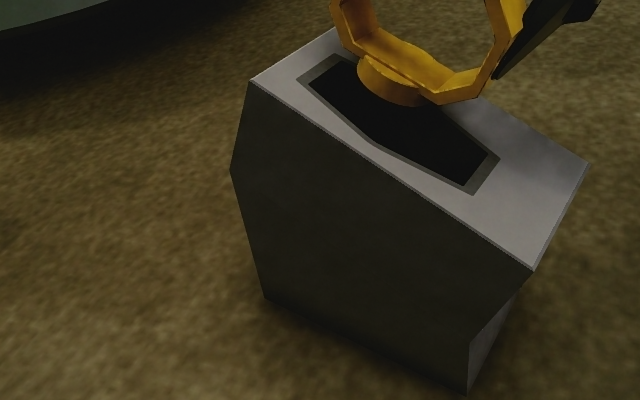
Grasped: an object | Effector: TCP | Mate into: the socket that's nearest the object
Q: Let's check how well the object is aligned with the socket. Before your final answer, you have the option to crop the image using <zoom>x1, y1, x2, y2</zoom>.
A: <zoom>190, 0, 540, 350</zoom>
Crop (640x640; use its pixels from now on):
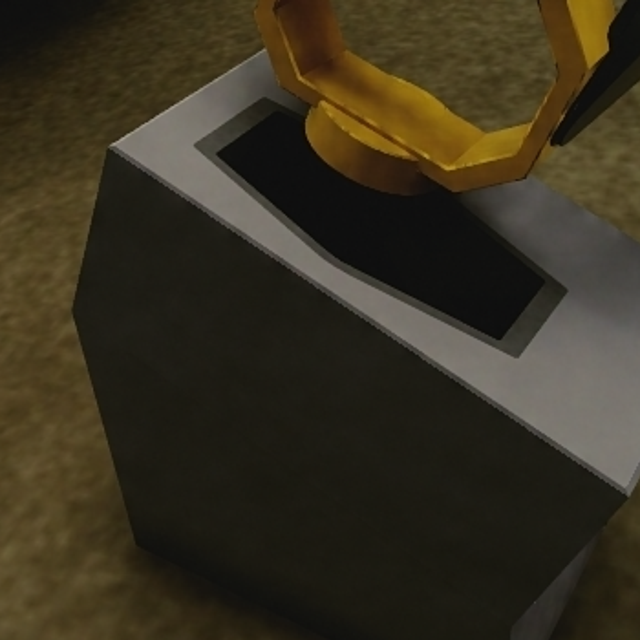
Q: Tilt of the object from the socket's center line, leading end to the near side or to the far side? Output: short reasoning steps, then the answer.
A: If it were straight, the object would be seen about 57° from end-on
It's seen about 61° from end-on
Its back end leans 61 - 57 = 4° to the far side, so its leading end points to the near side
Answer: near side
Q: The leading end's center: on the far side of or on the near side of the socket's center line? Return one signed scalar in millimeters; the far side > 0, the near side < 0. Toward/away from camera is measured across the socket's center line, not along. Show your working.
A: Leading end at (375, 149), socket at (380, 217)
Gap along the axis ≈ 3.2 mm
Pushed straight in, it lands at (368, 164)
Its miss has a component of 43.6 px to the far side
Scale that way ≈ 3.73 px/mm
Offset = 43.6 / 3.73 = 11.7 mm
Answer: 11.7
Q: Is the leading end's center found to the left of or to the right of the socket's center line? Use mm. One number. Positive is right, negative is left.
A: -5.2
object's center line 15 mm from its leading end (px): (412, 67)
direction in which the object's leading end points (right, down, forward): [-0.29, 0.69, 0.67]
